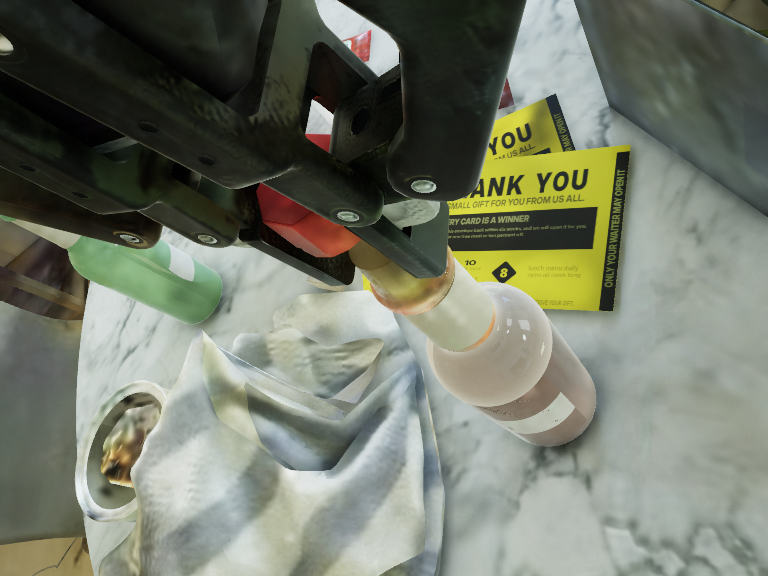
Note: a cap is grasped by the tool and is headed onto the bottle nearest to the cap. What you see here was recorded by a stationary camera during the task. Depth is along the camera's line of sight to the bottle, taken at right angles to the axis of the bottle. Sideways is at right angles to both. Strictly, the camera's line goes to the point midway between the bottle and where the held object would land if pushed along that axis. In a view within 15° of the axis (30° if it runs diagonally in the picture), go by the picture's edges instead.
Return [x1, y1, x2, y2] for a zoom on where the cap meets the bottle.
[270, 150, 460, 340]
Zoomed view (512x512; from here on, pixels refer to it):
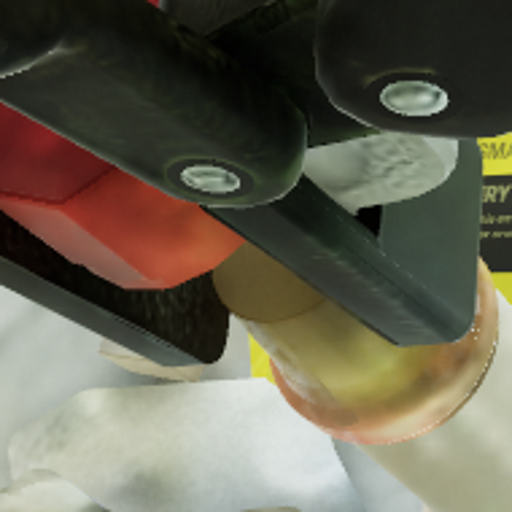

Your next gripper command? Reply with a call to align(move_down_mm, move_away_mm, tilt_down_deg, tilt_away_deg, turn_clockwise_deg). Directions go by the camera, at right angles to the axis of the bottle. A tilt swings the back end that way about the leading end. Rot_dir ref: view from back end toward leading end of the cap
align(-1.8, 4.3, 0, 0, 0)

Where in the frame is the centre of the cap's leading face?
[180, 167]

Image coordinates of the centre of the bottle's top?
[287, 239]

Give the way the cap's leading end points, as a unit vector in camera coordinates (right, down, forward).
[0.49, 0.39, 0.78]

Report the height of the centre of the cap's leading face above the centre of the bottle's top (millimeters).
20.6 mm

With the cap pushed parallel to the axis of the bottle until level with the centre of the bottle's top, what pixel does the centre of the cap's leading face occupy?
[298, 274]

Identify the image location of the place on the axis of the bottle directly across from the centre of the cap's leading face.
[170, 129]
